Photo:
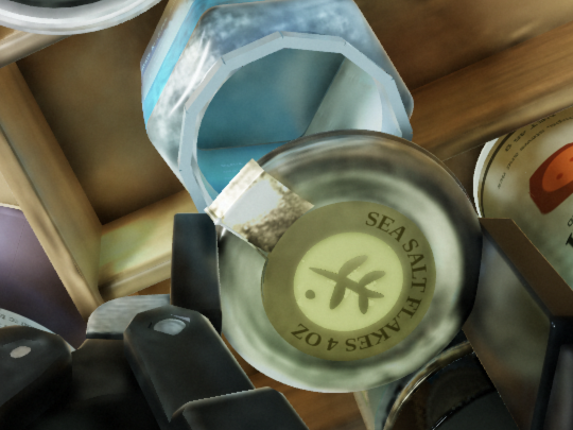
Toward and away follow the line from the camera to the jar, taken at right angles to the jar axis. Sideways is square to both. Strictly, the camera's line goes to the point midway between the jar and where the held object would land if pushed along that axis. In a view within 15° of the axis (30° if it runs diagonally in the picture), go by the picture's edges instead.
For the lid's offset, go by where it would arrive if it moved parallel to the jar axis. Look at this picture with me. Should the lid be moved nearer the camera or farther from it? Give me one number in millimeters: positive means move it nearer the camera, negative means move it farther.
+17.5 mm
